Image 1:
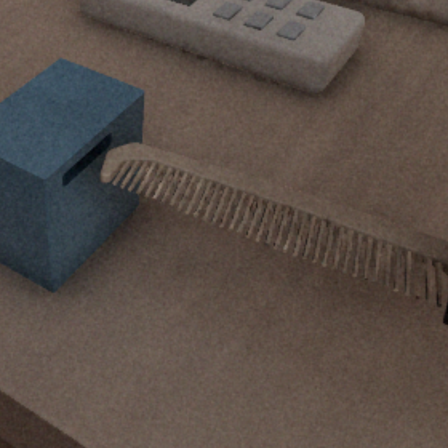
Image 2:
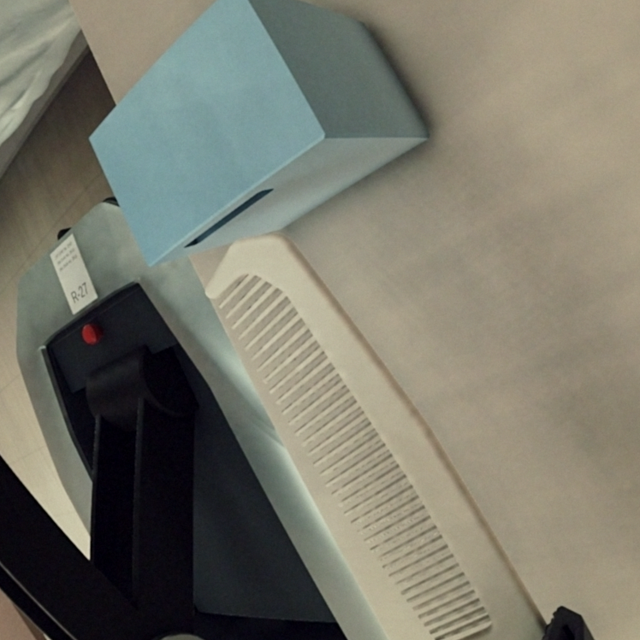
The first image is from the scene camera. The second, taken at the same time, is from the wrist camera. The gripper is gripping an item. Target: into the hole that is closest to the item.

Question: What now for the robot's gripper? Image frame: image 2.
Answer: Swing the item's back end 4.9° left and 3.3° away from the camera, pivoting on its leading end. Roll it 8.9° counterclockwise, as seen from its back end. Move the item 3.7 mm away from the camera. Then slide it straight in.
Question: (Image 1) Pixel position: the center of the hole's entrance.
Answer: [87, 159]
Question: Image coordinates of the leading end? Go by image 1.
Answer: [106, 155]
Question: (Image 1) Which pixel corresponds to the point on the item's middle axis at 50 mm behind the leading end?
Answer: [262, 211]
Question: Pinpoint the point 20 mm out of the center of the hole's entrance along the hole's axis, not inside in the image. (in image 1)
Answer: [142, 184]
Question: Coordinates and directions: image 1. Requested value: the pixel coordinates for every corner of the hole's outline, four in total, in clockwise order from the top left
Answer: [62, 175], [111, 131], [111, 144], [62, 188]
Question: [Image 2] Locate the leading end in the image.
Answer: [235, 242]
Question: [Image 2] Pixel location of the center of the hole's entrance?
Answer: [226, 219]
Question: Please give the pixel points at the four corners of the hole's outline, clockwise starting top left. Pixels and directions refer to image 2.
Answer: [181, 248], [260, 190], [276, 187], [197, 244]
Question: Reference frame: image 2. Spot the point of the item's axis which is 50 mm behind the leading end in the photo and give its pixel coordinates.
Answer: [366, 453]
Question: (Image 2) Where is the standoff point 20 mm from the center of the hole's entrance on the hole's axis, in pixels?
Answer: [269, 304]
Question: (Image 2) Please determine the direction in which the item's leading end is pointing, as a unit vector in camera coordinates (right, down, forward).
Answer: [-0.53, -0.85, 0.01]
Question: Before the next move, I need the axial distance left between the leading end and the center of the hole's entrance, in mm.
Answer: 5.8 mm
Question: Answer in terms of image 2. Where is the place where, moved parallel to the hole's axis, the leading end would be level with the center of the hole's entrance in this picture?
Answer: [222, 217]
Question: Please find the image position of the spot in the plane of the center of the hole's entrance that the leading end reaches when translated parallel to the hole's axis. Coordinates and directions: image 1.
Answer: [91, 148]
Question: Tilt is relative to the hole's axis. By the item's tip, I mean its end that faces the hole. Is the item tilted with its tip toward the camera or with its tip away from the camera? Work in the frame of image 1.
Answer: It's tilted 4.5° with its tip toward the camera.
